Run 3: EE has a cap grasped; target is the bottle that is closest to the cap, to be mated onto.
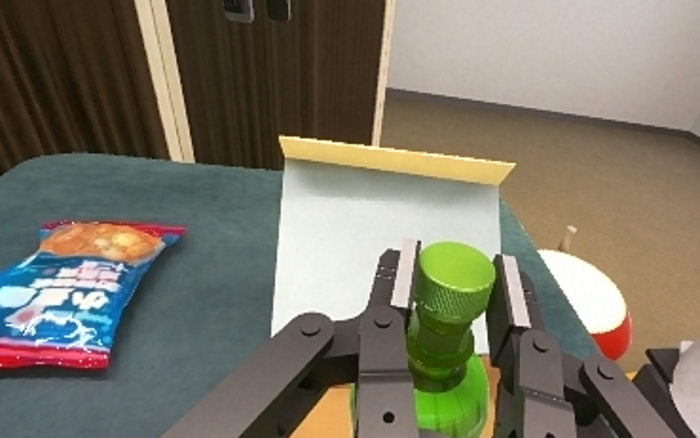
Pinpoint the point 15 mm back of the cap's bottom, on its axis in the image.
[457, 265]
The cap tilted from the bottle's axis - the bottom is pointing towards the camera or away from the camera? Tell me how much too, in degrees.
towards, 1 deg
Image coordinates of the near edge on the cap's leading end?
[441, 321]
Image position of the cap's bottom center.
[449, 294]
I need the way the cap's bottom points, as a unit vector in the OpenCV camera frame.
[-0.19, 0.81, 0.55]
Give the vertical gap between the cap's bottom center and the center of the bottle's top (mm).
12.6 mm
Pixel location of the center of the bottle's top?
[444, 313]
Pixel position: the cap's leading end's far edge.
[456, 271]
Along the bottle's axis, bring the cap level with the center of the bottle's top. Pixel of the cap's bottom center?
[442, 316]
